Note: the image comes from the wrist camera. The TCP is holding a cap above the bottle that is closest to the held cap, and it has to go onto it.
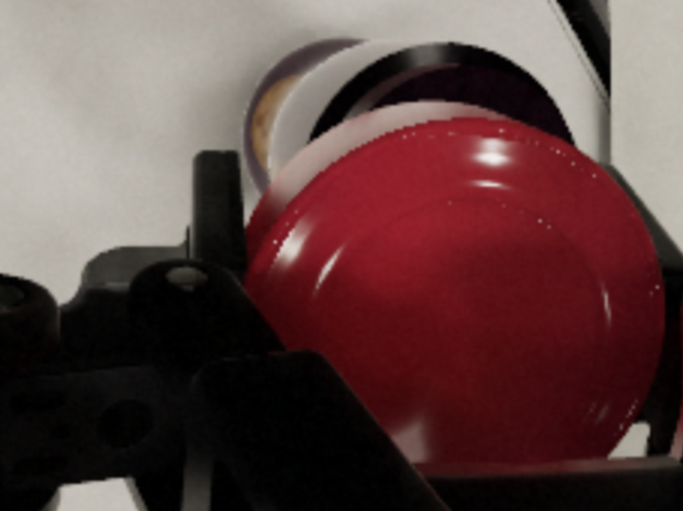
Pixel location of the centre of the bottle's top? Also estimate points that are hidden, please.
(461, 198)
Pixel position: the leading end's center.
(424, 293)
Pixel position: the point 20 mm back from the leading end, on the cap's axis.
(457, 337)
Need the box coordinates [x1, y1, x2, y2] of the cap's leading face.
[231, 101, 608, 469]
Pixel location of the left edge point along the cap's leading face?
(231, 296)
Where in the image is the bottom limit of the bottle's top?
(457, 327)
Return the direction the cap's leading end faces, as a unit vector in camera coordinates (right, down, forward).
[0.02, 0.00, 1.00]
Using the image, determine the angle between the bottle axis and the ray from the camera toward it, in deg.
18°
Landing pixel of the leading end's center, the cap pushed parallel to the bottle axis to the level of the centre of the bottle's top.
(368, 243)
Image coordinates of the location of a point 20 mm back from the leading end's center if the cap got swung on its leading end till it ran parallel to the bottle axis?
(469, 331)
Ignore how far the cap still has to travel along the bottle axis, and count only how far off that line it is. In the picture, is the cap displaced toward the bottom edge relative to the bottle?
Yes
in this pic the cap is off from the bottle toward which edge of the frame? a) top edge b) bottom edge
b
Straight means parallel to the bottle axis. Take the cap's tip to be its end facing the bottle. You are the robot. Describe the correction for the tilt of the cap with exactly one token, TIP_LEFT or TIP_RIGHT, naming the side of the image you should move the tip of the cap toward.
TIP_LEFT
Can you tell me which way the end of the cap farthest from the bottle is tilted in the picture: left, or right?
Left
